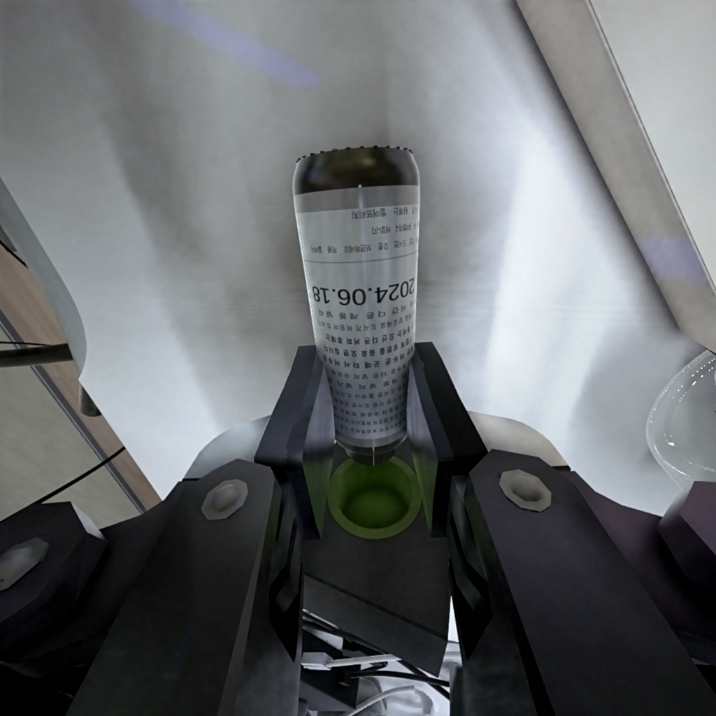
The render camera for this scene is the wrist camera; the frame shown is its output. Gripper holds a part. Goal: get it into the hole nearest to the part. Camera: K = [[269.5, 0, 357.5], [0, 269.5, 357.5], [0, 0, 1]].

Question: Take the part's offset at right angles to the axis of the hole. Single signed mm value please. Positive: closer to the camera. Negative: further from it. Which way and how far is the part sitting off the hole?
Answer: -3.3
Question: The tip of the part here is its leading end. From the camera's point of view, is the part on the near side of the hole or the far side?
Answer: The far side.
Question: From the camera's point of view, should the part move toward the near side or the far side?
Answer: Toward the near side.
